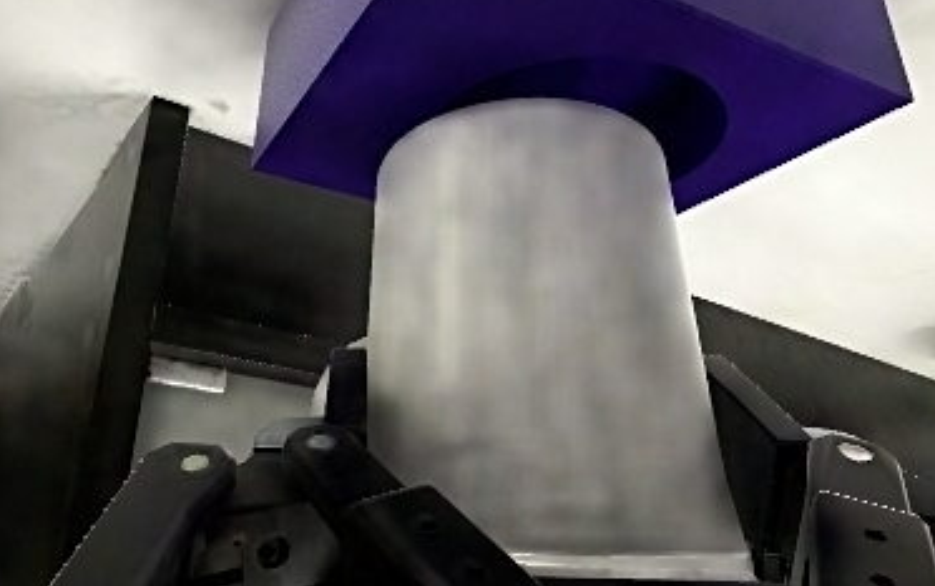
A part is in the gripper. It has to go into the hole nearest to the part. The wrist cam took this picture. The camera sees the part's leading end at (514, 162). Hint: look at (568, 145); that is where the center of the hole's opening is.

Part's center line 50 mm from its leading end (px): (528, 380)
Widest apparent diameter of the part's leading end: 268 px
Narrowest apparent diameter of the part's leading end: 121 px
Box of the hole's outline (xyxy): [424, 56, 727, 209]
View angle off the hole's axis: 60 degrees
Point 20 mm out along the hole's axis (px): (574, 225)
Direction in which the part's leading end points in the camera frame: [0.03, -0.92, 0.38]
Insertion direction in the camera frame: [0.05, -0.91, 0.41]
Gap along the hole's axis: 3.5 mm
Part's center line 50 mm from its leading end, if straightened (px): (523, 378)
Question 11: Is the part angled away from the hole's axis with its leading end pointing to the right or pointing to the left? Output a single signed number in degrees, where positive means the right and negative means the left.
-1
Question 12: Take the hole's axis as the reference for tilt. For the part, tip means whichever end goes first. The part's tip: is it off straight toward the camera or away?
Toward, by 2°.
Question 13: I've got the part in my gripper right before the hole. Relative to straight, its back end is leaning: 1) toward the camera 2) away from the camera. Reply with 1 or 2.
2
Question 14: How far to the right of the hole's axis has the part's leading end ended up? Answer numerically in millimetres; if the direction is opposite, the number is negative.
-12.2
